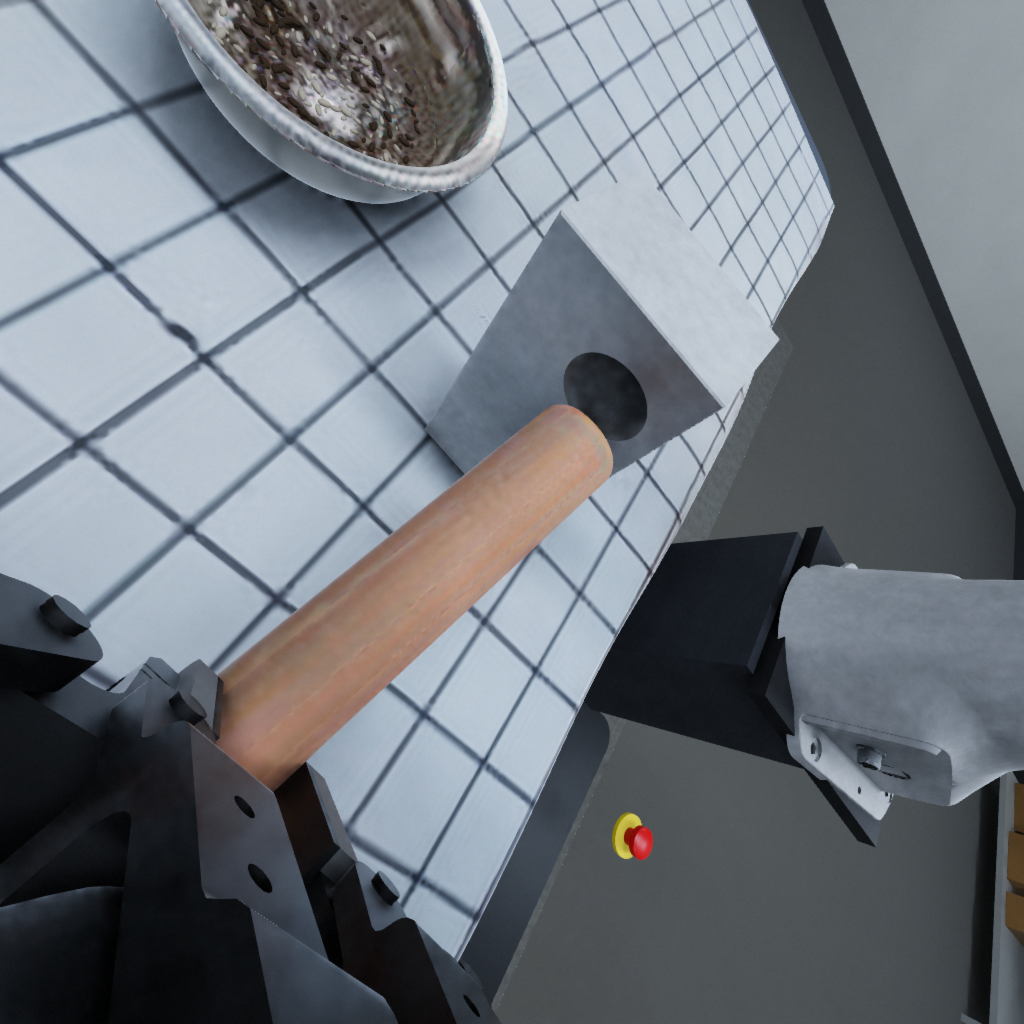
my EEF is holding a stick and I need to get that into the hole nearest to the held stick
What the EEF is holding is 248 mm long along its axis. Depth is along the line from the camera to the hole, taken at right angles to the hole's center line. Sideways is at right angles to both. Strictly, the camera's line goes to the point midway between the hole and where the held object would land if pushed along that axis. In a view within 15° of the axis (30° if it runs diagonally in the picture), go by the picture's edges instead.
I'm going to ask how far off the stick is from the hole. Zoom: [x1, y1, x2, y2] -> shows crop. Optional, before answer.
[310, 260, 690, 640]
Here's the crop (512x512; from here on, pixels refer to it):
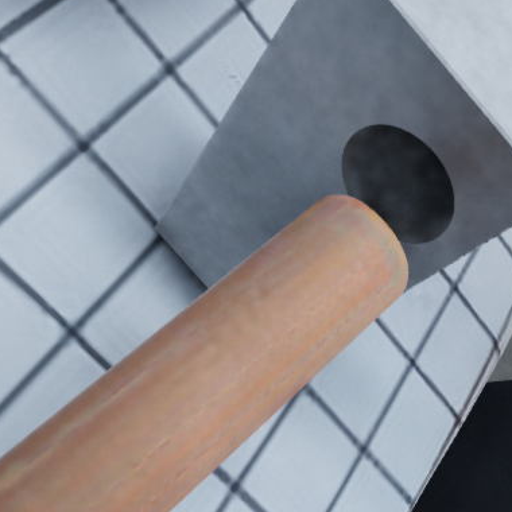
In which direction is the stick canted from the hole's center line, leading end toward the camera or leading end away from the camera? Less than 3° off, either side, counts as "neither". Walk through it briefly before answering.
If it were straight, the stick would be seen about 47° from end-on
It's seen about 58° from end-on
Its tail end leans 58 - 47 = 11° away from the camera, so its leading end points toward the camera
Answer: toward
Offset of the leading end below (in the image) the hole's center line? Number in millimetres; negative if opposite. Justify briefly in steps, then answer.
Leading end at [367, 240], hole at [395, 186]
Gap along the axis ≈ 15.3 mm
Pushed straight in, it lands at [402, 206]
Its miss has a component of 19.7 px down in the image
Scale that way ≈ 4.35 px/mm
Offset = 19.7 / 4.35 = 4.5 mm
Answer: 4.5
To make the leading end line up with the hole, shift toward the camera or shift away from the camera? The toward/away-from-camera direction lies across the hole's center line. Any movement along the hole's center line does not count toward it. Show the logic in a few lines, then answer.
Leading end at [367, 240], hole at [395, 186]
Gap along the axis ≈ 15.3 mm
Pushed straight in, it lands at [402, 206]
Its miss has a component of 8.1 px away from the camera
Scale that way ≈ 3.35 px/mm
Offset = 8.1 / 3.35 = 2.4 mm
Answer: toward
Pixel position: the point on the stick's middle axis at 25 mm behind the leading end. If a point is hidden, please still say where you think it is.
[287, 309]
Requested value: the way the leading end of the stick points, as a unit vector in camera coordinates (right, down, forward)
[0.71, -0.62, 0.34]
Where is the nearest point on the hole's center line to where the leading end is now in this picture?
[359, 220]
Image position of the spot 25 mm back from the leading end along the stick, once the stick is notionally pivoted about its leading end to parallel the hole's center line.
[300, 305]
